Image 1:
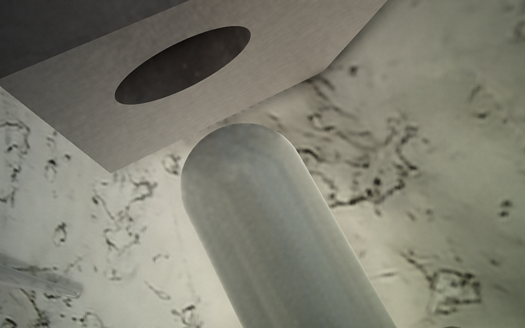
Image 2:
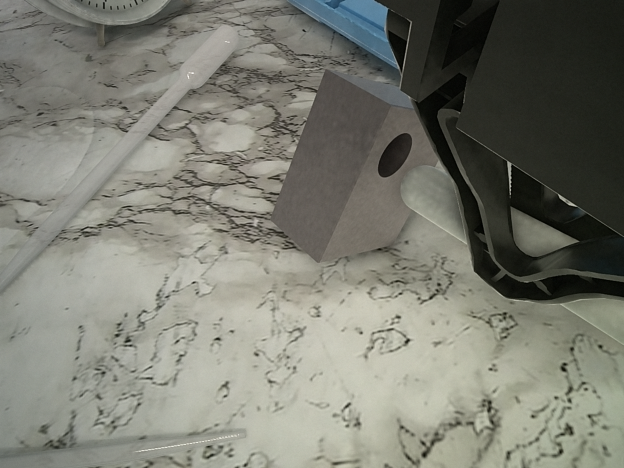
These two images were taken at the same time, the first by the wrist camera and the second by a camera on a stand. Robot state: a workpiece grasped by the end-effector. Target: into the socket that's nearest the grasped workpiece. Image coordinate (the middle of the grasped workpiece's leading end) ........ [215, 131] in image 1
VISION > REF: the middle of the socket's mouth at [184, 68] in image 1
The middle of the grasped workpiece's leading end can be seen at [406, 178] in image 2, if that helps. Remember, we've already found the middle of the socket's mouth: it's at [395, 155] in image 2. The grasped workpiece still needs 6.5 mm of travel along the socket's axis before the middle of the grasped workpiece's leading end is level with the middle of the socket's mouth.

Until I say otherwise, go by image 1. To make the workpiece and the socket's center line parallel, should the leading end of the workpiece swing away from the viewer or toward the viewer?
toward

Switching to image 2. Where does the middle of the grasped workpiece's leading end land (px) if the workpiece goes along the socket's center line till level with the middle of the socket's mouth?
[390, 168]

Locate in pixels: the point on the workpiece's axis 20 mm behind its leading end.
[462, 211]

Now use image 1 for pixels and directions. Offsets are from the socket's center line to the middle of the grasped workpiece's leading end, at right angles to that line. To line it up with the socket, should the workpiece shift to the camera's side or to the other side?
the camera's side

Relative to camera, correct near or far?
Near

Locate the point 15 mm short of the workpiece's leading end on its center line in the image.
[280, 255]

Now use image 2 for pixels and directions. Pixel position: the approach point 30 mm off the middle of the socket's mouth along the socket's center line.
[479, 208]

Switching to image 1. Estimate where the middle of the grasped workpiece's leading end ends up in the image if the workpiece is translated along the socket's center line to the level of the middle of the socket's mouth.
[188, 79]

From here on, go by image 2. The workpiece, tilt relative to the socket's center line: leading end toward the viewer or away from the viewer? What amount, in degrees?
away, 1 degree

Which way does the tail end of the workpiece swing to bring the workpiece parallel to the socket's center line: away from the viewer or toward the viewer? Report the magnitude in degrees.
away, 1 degree

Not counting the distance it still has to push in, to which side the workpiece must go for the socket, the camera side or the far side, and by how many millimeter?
To the camera side, 1.6 mm.

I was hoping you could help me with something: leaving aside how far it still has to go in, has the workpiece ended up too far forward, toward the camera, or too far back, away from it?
back
